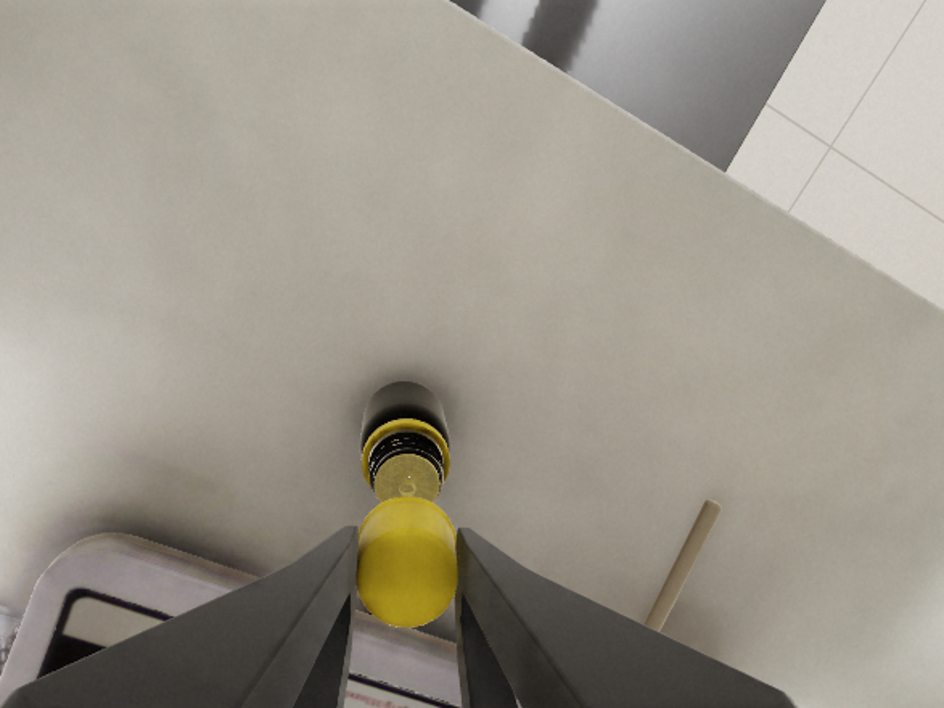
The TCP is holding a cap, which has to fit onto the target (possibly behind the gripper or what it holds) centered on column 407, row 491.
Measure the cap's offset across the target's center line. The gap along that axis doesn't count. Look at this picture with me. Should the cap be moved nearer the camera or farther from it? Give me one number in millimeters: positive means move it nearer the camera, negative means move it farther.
+7 mm

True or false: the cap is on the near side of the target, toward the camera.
False

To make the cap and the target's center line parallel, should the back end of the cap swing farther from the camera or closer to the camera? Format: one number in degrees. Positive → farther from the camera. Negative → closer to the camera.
14

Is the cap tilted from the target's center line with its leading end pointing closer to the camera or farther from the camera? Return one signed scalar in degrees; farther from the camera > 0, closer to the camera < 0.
14

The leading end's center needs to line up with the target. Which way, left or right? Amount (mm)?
1 mm right

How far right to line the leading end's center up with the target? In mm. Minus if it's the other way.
1
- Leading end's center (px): [406, 545]
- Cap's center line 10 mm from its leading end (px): [407, 561]
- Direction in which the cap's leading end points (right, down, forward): [-0.05, -0.05, 1.00]
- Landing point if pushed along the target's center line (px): [405, 519]
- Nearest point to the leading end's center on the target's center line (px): [408, 514]
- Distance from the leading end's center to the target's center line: 7 mm
